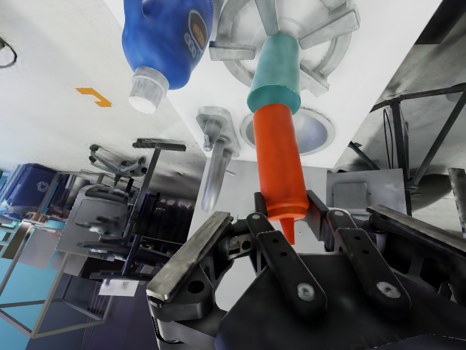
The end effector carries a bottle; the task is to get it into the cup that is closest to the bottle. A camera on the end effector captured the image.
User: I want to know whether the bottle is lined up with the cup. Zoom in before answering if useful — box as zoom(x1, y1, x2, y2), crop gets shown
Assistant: zoom(140, 30, 350, 240)
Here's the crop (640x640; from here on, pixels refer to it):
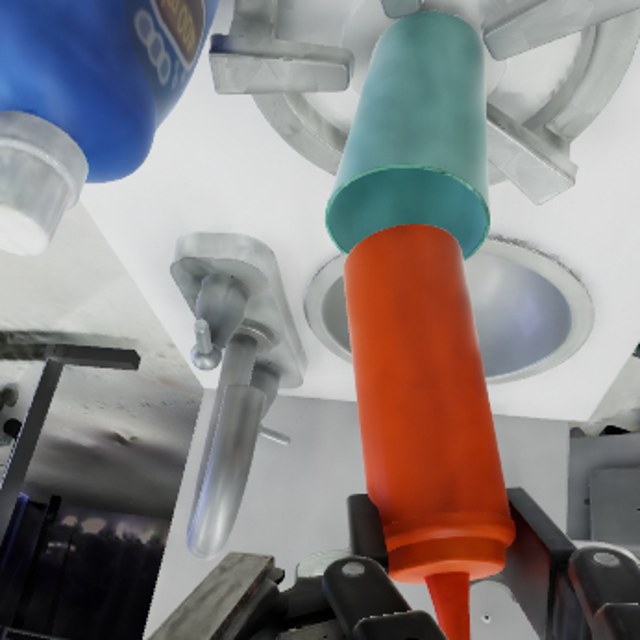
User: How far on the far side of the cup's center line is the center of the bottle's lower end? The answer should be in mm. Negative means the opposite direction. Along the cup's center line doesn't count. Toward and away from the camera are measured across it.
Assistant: 3
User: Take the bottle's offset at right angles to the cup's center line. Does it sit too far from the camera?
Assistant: Yes.
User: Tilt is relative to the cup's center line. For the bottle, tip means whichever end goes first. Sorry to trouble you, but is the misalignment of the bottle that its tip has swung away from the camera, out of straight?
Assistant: Yes
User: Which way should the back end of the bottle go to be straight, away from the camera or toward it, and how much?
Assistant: Away from the camera, 3 degrees.
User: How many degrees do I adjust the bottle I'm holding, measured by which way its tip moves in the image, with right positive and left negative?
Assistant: 13°
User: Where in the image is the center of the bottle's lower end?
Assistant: (401, 263)
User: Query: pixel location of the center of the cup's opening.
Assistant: (405, 226)
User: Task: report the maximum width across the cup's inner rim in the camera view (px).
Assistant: 157 px
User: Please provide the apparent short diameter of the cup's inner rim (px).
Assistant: 104 px
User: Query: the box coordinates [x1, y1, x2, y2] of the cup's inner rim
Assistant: [328, 168, 485, 272]
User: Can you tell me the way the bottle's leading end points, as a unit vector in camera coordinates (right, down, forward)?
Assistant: [-0.04, -0.92, 0.40]
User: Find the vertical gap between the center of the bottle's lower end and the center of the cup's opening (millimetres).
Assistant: 11 mm
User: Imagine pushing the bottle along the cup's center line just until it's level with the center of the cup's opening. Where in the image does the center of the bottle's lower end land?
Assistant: (405, 232)
